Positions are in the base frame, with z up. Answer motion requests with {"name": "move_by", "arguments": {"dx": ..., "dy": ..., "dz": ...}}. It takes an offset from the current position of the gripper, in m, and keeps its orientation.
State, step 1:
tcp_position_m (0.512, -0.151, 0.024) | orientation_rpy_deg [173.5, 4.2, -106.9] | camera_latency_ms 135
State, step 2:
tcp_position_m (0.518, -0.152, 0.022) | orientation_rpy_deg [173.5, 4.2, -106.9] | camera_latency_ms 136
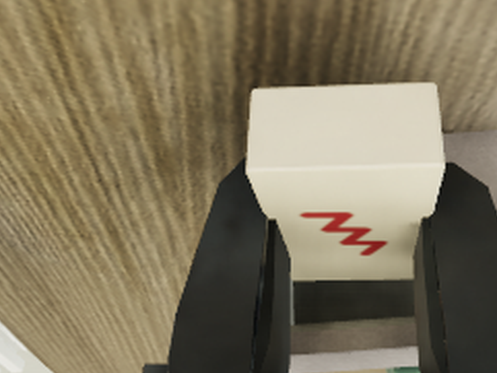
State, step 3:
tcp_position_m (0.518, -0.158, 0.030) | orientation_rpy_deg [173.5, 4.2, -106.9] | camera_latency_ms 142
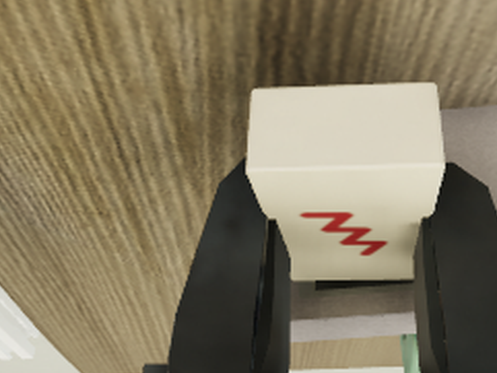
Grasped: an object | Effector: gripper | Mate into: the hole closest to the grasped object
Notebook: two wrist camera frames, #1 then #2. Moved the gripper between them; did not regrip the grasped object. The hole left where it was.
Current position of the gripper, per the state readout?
(0.518, -0.158, 0.030)
